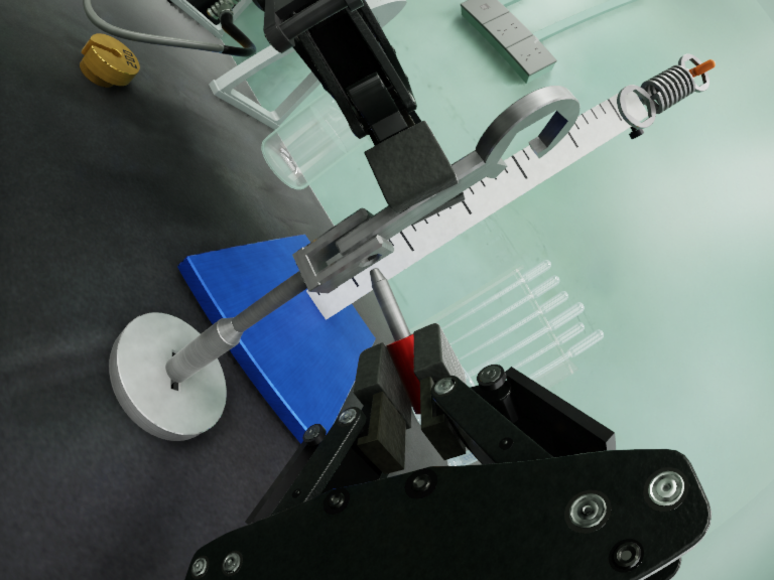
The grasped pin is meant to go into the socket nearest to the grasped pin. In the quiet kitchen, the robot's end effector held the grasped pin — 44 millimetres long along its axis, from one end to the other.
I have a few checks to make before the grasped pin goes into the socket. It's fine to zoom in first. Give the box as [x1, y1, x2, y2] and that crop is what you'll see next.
[330, 240, 460, 370]
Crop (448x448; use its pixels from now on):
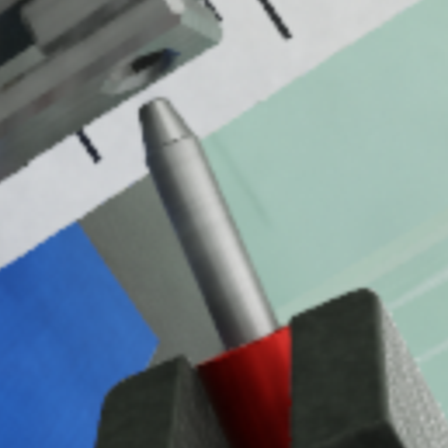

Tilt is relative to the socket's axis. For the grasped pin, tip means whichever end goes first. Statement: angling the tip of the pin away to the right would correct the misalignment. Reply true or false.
false

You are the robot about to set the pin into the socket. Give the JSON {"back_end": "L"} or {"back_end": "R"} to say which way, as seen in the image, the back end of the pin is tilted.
{"back_end": "L"}

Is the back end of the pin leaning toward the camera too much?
No

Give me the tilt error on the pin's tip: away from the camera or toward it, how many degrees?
Toward the camera, 5°

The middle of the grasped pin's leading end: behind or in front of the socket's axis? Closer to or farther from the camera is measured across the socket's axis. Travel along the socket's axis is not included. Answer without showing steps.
Behind

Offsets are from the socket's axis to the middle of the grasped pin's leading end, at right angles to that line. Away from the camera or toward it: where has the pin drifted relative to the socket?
Away from it

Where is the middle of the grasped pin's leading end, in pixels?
(151,102)

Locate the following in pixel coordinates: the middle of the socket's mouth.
(139,70)

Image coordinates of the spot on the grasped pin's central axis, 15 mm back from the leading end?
(221,265)

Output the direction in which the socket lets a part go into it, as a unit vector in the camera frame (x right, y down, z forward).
[-0.46, -0.87, 0.21]

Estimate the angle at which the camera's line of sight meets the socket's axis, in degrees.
72

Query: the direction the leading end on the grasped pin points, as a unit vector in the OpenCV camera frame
[-0.39, -0.91, 0.12]

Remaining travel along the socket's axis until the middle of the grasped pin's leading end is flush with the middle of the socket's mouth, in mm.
2.2 mm

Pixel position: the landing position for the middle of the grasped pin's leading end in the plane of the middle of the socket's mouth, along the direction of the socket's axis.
(140,80)

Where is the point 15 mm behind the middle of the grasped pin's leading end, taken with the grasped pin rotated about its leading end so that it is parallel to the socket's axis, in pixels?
(233,258)
